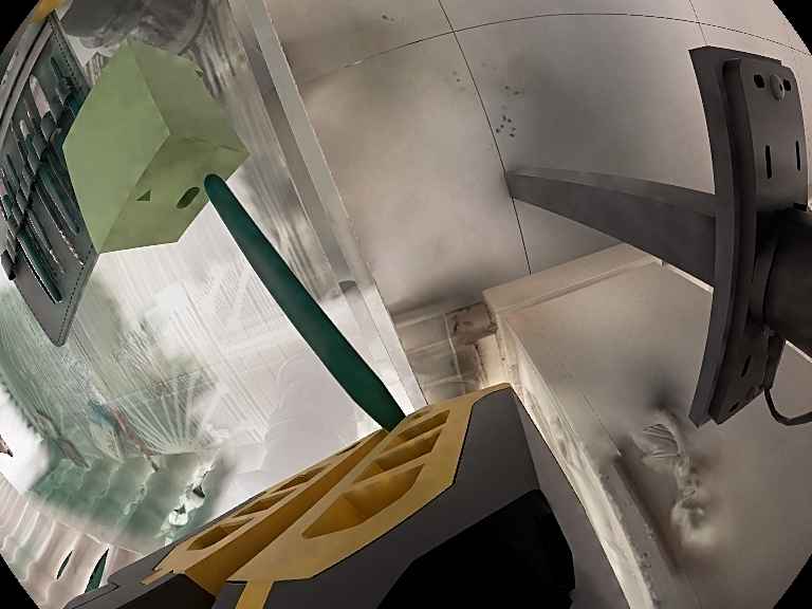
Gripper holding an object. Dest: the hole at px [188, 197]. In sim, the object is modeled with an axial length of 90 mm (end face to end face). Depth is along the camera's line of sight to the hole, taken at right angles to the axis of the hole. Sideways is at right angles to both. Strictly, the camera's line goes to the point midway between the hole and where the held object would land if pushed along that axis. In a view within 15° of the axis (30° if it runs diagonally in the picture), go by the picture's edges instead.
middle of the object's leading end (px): (208, 176)
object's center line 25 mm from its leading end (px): (264, 259)
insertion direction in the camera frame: [-0.59, -0.80, -0.12]
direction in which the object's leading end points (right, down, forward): [-0.59, -0.79, -0.17]
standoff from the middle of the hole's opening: 2.2 mm
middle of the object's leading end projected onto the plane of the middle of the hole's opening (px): (204, 170)
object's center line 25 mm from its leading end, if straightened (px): (262, 260)
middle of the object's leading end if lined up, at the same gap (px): (191, 204)
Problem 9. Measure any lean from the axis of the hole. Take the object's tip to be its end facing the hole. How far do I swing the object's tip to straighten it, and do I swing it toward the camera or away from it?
3°, away from the camera
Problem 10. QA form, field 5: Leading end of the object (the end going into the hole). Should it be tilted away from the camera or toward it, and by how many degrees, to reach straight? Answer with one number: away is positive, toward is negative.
3°
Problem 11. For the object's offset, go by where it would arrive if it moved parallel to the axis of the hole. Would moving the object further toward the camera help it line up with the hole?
No
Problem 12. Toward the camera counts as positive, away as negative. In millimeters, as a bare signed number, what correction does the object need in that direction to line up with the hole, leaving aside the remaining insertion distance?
-6.5
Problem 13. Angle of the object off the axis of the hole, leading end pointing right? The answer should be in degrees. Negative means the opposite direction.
-1
